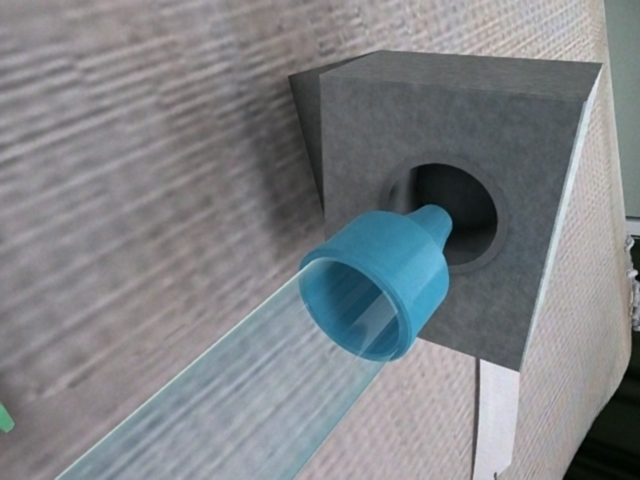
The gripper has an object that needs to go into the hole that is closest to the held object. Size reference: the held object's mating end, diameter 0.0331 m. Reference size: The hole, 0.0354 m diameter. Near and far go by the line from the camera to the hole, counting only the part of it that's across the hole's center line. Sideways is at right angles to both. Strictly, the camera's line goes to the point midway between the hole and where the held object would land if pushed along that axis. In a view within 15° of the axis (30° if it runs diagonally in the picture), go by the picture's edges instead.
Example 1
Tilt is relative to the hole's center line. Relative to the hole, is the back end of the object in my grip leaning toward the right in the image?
No
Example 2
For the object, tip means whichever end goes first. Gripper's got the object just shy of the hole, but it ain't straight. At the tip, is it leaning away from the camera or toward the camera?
Toward
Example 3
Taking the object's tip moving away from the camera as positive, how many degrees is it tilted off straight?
-8°
